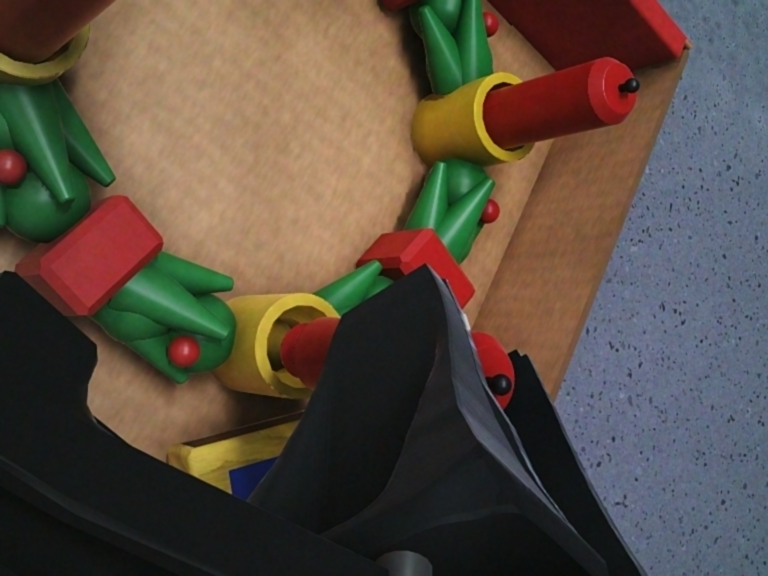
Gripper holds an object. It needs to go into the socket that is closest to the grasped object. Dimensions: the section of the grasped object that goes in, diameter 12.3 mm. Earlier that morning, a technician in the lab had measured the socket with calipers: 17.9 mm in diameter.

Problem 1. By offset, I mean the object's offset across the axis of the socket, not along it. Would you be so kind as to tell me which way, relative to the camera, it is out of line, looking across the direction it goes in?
Toward the camera
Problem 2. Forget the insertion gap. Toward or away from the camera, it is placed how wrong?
Too much toward the camera
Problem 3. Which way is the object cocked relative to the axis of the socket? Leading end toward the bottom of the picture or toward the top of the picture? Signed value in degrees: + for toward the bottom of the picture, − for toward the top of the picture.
-3
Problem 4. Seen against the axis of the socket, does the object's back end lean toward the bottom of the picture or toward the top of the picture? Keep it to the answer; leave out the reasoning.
Down
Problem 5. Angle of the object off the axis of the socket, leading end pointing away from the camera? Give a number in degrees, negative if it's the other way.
0
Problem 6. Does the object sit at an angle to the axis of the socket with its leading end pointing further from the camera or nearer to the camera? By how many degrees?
0 degrees
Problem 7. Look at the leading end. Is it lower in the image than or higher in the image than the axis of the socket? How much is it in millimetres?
Lower, 0.9 mm
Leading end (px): [302, 350]
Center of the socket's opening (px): [303, 346]
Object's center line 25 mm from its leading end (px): [365, 361]
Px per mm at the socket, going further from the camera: 3.8
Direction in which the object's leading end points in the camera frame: [-0.57, -0.03, 0.82]
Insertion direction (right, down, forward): [-0.58, 0.03, 0.81]
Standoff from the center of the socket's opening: 4.3 mm
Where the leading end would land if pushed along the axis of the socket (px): [292, 349]
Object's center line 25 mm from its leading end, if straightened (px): [366, 354]
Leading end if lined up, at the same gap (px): [313, 346]
